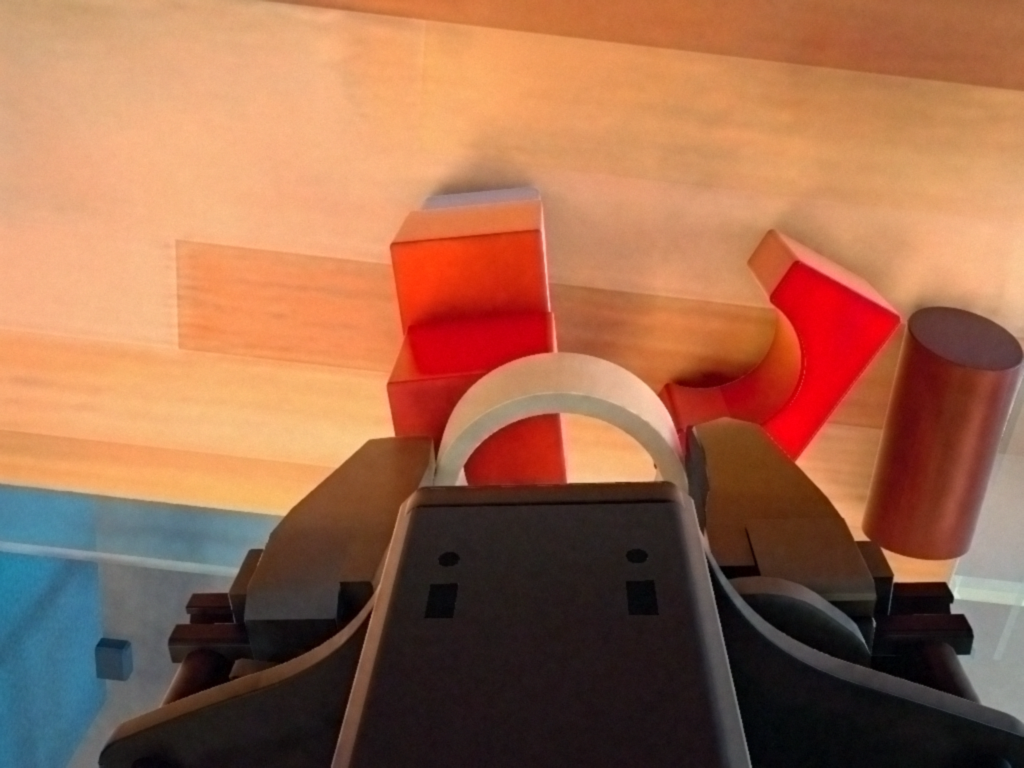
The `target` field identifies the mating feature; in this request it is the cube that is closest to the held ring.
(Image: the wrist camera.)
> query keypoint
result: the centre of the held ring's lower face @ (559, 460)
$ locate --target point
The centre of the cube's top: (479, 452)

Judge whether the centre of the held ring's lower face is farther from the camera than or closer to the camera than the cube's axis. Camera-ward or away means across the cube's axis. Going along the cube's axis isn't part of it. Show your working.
Leading end at (559, 460), cube at (479, 452)
Gap along the axis ≈ 3.6 mm
Pushed straight on, it lands at (559, 450)
Its miss has a component of 6.4 px closer to the camera
Scale that way ≈ 5.08 px/mm
Offset = 6.4 / 5.08 = 1.3 mm
So: Closer
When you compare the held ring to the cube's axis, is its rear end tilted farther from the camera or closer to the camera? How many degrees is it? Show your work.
Leading end at (559, 460)
10 mm back along its center line: (559, 491)
If it were straight, that would be at (560, 489)
The difference has a component of 2.0 px farther from the camera
At about 5.39 px/mm, that's 2.0 / 5.39 = 0.4 mm
Its rear end leans asin(0.4 / 10) = 2° that way, so its leading end points closer to the camera
So: Farther, 2°
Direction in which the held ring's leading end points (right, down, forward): [0.04, -0.43, 0.90]
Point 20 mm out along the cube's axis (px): (471, 511)
